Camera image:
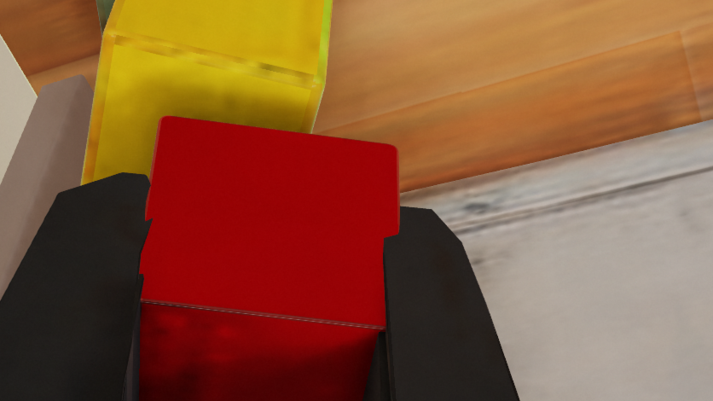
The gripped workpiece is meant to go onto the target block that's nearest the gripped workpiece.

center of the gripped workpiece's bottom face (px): [267, 205]
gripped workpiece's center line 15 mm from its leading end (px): [259, 295]
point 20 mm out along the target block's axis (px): [173, 245]
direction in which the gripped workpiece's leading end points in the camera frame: [0.01, -0.72, 0.69]
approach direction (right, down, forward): [0.04, -0.61, 0.79]
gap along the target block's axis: 0.0075 m
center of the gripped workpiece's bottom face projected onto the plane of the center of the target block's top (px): [272, 170]
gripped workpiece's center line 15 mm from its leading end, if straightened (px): [255, 283]
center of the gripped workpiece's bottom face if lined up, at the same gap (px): [188, 182]
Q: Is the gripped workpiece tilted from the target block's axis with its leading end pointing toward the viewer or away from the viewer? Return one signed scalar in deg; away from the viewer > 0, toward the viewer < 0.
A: -8
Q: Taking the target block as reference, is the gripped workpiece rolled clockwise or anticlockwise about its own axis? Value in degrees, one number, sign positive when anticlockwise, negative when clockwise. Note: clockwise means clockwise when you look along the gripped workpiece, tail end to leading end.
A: 5
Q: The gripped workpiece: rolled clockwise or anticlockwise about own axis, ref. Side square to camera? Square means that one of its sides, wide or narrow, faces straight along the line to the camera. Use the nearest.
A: clockwise
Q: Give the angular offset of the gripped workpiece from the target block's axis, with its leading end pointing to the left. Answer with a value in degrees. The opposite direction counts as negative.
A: 3
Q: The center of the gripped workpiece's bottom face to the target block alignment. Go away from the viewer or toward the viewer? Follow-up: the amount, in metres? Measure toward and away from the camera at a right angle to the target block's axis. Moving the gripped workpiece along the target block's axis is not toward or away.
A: 0.0014 m toward
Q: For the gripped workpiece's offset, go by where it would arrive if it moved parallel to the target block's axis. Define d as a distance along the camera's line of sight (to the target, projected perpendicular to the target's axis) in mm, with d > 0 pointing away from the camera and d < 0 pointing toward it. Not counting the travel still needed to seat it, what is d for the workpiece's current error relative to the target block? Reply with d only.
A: 1.4
